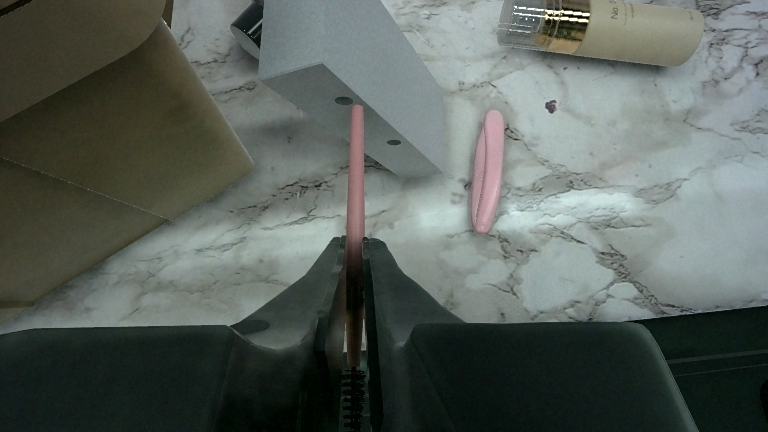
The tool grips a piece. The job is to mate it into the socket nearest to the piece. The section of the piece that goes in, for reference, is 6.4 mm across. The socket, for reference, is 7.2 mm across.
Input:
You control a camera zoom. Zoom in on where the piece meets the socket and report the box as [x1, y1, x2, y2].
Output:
[280, 70, 410, 200]
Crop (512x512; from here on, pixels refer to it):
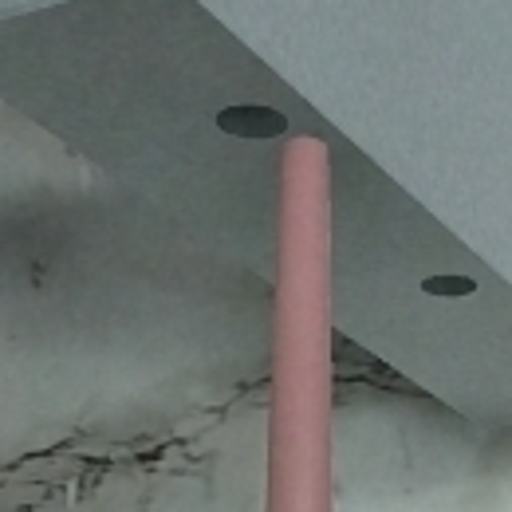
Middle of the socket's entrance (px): (252, 122)
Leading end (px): (304, 143)
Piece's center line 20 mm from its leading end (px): (301, 335)
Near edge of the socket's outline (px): (252, 104)
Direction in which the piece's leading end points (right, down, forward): [0.00, -0.97, 0.22]
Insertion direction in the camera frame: [0.01, -0.98, 0.21]
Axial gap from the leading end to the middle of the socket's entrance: 3 mm
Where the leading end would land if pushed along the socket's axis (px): (305, 115)
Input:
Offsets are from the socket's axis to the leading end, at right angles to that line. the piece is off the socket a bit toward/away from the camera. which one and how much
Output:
toward, 2 mm
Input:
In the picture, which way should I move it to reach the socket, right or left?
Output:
left
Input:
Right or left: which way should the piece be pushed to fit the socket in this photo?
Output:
It should be pushed to the left.
